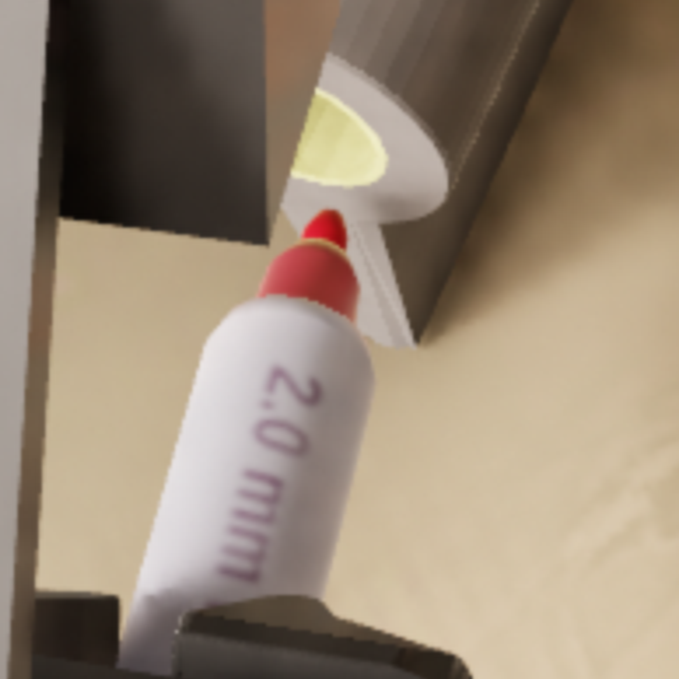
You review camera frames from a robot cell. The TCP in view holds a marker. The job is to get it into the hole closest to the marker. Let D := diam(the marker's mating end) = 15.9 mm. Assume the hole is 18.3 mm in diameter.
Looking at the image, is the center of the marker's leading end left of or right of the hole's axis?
right

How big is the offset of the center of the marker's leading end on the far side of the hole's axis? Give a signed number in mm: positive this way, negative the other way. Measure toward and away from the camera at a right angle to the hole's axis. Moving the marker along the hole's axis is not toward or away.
7

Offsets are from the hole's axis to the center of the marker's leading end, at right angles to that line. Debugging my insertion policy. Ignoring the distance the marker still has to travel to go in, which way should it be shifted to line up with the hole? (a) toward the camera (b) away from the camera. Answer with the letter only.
a

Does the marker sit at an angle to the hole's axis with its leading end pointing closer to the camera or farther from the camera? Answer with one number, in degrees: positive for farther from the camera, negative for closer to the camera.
18

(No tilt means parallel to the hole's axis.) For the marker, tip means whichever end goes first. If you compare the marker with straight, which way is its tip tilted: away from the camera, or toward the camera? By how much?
Away from the camera, 18 degrees

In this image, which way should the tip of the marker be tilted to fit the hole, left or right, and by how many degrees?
Right, 7 degrees

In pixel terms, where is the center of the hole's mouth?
(285,123)

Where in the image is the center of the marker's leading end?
(331,214)

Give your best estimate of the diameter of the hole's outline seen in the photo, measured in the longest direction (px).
197 px

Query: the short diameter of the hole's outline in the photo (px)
82 px

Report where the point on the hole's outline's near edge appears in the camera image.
(302,85)

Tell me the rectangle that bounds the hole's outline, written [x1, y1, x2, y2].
[195, 66, 376, 179]

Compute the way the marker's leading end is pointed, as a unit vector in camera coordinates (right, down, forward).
[0.28, -0.67, 0.69]

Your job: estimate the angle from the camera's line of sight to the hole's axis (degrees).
65°

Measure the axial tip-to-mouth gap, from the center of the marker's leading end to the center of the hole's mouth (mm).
3 mm

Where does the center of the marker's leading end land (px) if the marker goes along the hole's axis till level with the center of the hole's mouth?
(345,185)
